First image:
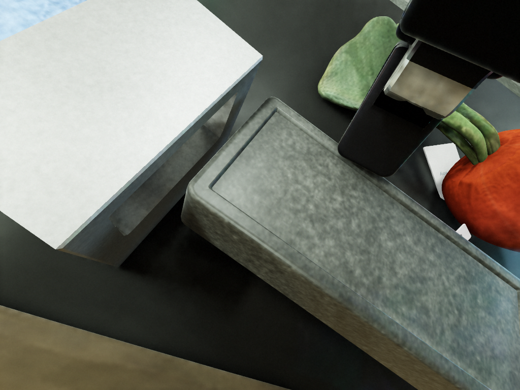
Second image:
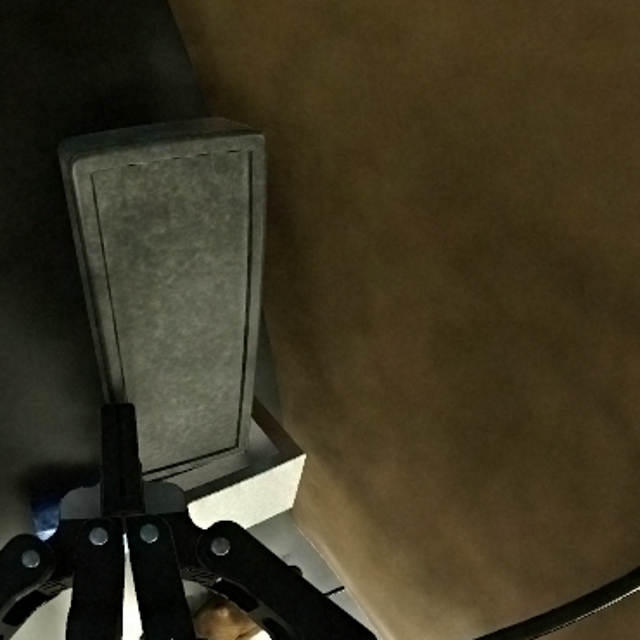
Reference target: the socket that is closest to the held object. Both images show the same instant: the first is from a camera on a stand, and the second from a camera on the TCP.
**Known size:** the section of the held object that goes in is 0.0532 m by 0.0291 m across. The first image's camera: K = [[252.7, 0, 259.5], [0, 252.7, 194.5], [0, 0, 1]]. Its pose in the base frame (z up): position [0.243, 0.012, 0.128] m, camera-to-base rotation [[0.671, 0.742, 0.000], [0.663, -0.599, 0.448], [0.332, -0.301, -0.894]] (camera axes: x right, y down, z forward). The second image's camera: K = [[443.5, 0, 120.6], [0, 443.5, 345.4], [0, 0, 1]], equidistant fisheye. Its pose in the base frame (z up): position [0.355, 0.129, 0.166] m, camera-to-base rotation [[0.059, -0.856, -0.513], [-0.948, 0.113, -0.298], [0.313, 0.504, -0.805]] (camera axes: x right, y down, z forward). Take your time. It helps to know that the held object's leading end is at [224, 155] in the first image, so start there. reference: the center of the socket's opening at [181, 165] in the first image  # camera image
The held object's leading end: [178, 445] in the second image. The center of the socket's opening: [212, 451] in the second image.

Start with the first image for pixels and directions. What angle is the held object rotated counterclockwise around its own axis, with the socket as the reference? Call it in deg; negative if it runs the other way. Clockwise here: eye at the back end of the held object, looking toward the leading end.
-5
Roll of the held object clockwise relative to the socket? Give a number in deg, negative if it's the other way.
+5
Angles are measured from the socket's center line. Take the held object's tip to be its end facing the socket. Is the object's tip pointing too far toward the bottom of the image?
Yes
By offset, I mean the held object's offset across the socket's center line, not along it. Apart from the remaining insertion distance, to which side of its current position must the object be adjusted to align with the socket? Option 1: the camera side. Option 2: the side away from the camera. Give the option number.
1
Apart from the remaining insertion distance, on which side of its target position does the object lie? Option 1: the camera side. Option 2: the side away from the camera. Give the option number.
2
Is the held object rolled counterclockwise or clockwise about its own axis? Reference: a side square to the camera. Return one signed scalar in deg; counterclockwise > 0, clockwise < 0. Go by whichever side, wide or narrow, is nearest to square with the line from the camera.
-34
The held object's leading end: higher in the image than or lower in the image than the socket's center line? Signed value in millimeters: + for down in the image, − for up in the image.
-12.2
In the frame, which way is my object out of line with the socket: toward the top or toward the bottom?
top
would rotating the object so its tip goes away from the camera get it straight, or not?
no
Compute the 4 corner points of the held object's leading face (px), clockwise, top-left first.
[270, 92], [248, 137], [177, 220], [183, 186]
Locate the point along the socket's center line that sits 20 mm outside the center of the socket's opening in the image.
[228, 202]
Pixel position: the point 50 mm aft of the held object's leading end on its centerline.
[332, 233]
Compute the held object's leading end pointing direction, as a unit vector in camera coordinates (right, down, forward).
[-0.81, -0.58, -0.04]
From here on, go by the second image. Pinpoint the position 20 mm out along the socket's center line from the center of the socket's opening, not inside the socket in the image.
[213, 419]
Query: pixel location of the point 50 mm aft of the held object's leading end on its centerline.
[174, 356]
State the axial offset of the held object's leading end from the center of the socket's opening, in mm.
8.2 mm
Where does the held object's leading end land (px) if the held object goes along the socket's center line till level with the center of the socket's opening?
[179, 457]
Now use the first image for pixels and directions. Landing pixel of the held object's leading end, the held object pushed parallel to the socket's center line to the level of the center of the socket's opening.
[207, 141]
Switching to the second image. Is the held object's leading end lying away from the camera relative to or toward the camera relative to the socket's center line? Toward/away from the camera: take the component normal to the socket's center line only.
Toward
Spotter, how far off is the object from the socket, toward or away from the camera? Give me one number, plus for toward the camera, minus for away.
+3.4 mm
